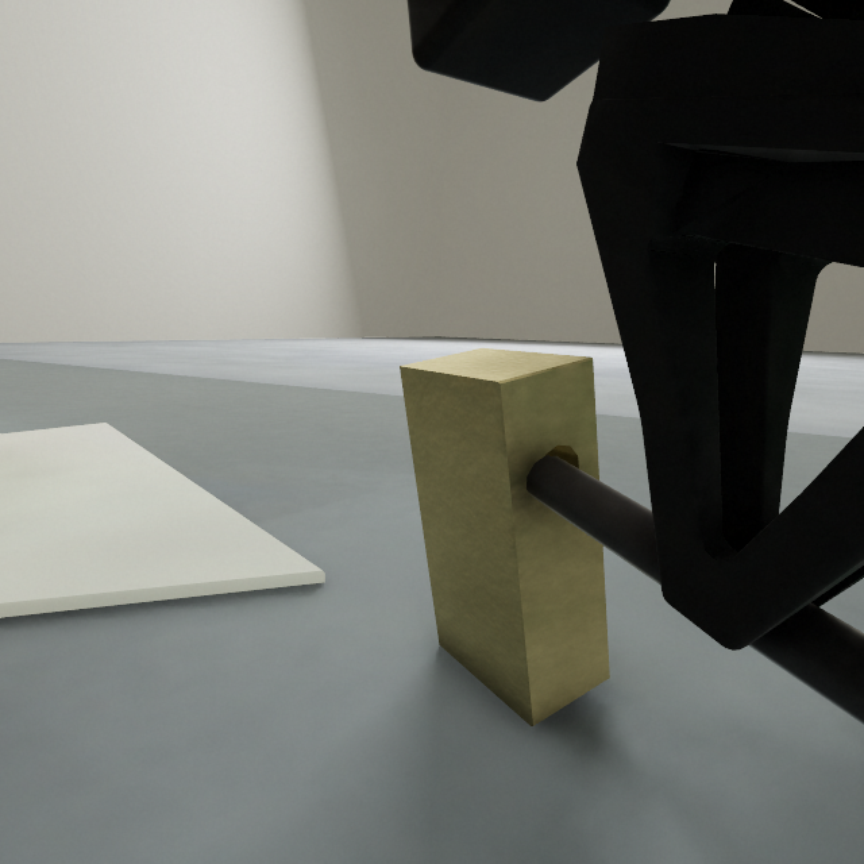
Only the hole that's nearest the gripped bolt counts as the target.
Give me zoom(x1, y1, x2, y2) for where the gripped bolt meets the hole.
zoom(460, 340, 720, 600)
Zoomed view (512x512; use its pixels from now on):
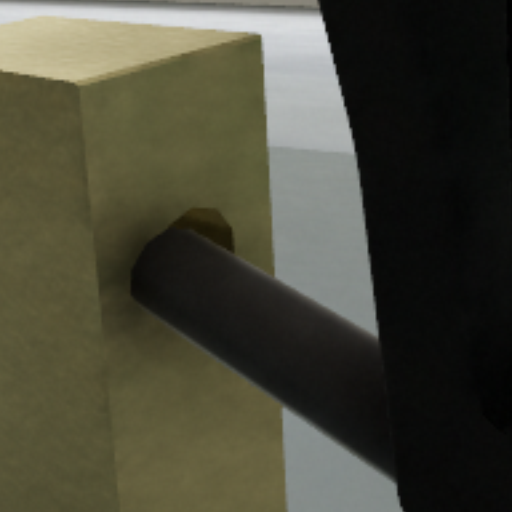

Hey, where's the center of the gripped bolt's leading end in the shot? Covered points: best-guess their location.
(165, 269)

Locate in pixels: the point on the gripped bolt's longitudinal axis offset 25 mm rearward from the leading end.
(328, 371)

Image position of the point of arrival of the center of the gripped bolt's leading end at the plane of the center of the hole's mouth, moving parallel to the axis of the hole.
(157, 266)

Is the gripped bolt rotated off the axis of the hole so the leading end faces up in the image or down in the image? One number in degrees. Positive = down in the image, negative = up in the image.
-10

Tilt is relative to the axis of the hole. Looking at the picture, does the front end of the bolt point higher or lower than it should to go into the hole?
higher

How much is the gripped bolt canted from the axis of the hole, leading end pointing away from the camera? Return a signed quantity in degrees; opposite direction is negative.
-5

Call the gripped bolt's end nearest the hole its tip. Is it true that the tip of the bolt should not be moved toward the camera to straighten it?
Yes

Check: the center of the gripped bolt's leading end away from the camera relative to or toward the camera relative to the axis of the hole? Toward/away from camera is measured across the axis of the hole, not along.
toward

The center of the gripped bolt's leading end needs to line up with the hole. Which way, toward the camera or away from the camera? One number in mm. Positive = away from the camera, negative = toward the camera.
6

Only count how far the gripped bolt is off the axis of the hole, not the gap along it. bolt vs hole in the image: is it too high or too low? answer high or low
low

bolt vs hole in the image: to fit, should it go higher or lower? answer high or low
high
